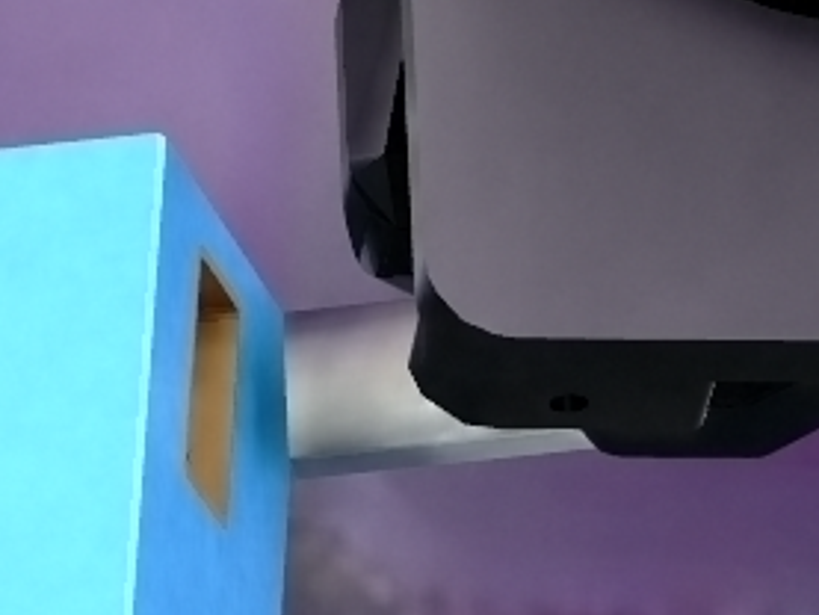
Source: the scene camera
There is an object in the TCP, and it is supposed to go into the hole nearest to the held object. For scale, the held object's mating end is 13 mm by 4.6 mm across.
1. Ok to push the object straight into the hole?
No. Tilt the object's tail end 9° nearer to the camera, pivoting on its leading end. Roll it 3° clockwise, as seen from its tail end. Shift the object 9 mm nearer to the camera. Then slide it straight in.
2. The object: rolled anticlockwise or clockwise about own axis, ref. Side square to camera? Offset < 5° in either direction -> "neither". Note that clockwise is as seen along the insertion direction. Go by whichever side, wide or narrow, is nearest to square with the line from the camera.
clockwise
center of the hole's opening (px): (213, 387)
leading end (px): (290, 396)
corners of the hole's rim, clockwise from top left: (201, 253), (239, 311), (226, 520), (186, 465)
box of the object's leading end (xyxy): [282, 310, 298, 482]
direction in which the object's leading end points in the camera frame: [-0.98, 0.11, 0.15]
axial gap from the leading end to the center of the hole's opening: 3 mm
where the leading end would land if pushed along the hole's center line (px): (249, 399)
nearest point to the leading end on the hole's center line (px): (255, 383)
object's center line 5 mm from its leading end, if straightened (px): (350, 390)
